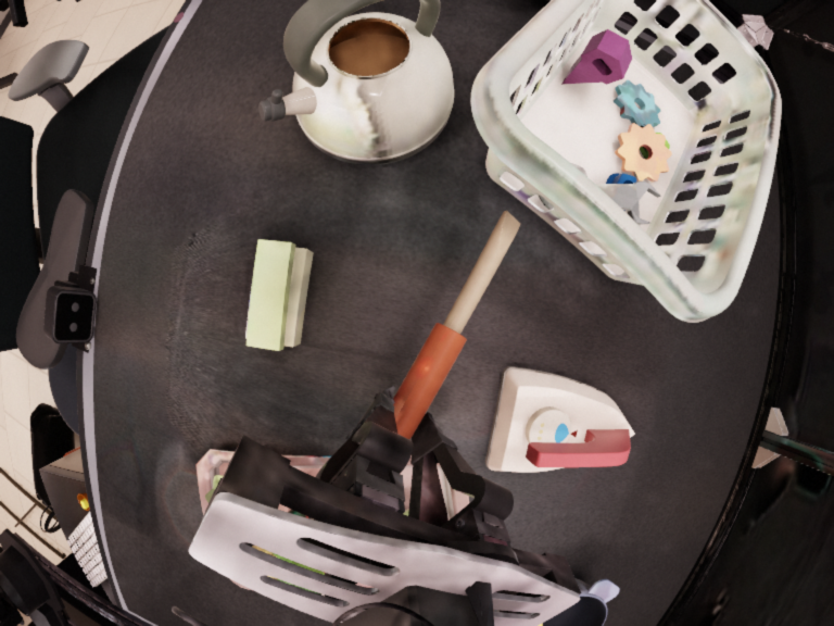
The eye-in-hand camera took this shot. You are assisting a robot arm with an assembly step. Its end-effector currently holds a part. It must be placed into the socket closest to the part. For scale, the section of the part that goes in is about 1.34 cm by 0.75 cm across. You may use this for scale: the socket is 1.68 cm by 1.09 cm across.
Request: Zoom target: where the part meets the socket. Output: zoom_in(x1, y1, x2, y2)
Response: zoom_in(350, 0, 720, 370)
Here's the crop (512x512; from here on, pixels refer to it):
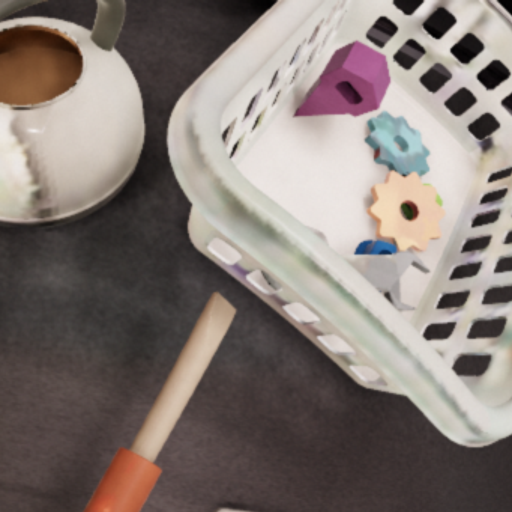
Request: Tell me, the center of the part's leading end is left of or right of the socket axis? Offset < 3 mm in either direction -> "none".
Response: Left
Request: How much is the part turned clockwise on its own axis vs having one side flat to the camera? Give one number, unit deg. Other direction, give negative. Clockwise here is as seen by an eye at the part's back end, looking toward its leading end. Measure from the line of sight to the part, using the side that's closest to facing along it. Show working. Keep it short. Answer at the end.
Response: Across its leading end, its midline runs from (215, 291) to (235, 309)
Square to the camera, that would run from (212, 293) to (239, 308)
So it's rolled about 33° clockwise
Answer: 33
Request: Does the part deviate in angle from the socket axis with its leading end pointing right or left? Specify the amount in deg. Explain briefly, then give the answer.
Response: Leading end at (225, 300)
50 mm back along its center line: (173, 399)
If it were straight, that would be at (168, 398)
The difference has a component of 4.5 px right
At about 2.43 px/mm, that's 4.5 / 2.43 = 1.9 mm
Its back end leans asin(1.9 / 50) = 2° that way, so its leading end points left
Answer: Left, 2°
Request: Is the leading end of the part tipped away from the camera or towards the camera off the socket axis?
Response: Away
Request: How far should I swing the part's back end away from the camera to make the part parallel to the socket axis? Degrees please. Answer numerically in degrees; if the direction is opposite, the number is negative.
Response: 5
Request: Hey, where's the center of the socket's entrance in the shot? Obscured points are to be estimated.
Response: (349, 93)
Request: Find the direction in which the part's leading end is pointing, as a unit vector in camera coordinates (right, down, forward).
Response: [0.49, -0.87, 0.08]
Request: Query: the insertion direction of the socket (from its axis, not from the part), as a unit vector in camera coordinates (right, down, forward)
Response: [0.52, -0.85, 0.00]
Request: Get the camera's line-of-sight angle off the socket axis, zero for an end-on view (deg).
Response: 42°
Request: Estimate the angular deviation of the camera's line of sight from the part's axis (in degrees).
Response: 65°
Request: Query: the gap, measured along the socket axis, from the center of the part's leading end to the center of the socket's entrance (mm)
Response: 156.7 mm
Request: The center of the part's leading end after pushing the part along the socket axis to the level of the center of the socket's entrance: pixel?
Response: (344, 85)
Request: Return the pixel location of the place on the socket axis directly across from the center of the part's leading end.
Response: (232, 307)
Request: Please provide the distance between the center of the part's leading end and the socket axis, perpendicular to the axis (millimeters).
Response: 5.4 mm
